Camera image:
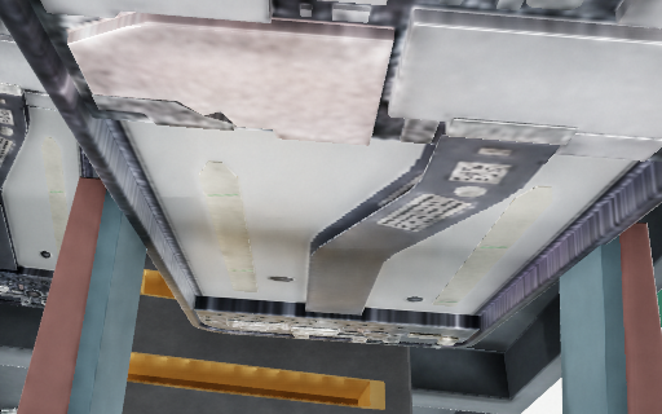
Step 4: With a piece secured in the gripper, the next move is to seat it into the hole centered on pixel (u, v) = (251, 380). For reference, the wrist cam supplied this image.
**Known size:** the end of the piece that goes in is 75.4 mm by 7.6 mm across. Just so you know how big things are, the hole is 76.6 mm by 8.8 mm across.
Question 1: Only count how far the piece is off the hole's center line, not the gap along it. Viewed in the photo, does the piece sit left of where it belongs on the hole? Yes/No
No
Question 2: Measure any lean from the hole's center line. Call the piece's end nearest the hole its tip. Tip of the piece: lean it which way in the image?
Left
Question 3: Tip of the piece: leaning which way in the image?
Right
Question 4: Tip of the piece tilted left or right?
Right
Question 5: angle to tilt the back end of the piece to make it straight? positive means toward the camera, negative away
-18°
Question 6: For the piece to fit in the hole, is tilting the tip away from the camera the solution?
No
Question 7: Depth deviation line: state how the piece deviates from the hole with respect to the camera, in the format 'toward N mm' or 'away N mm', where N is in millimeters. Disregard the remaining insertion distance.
away 7.8 mm
